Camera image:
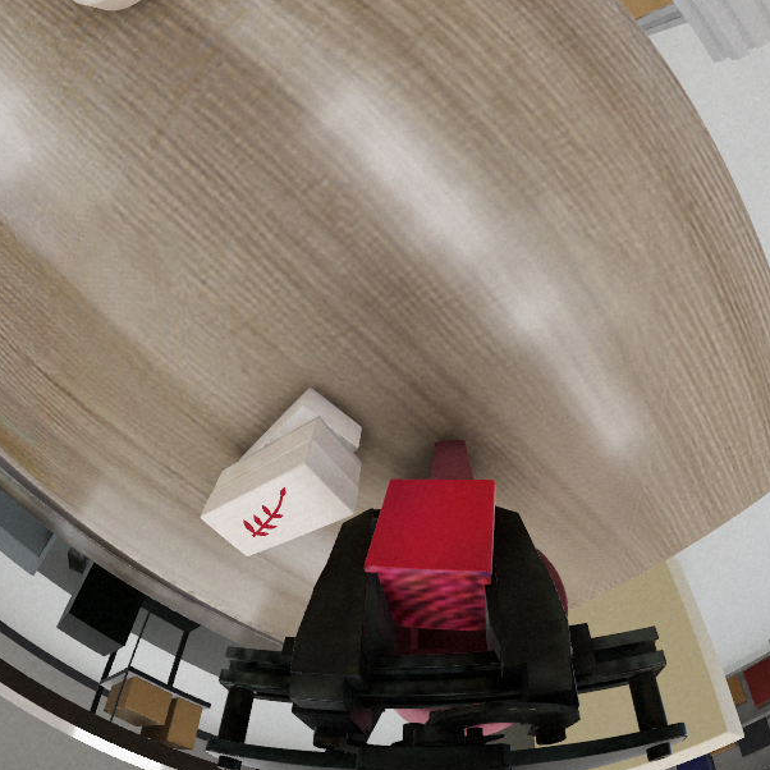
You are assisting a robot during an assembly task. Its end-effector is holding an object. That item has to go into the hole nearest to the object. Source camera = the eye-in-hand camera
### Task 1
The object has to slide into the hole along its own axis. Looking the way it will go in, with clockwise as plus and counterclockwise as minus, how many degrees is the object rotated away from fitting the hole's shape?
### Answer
+7.8°
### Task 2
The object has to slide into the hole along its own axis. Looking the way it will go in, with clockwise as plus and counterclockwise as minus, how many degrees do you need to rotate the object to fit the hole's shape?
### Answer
-7.8°
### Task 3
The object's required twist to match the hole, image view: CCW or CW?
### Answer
CCW
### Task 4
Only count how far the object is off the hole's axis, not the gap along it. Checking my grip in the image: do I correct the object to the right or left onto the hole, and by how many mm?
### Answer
Right, 3 mm
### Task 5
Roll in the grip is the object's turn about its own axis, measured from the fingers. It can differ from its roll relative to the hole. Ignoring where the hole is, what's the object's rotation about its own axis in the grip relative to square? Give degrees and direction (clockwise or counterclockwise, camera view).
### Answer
7.8° clockwise
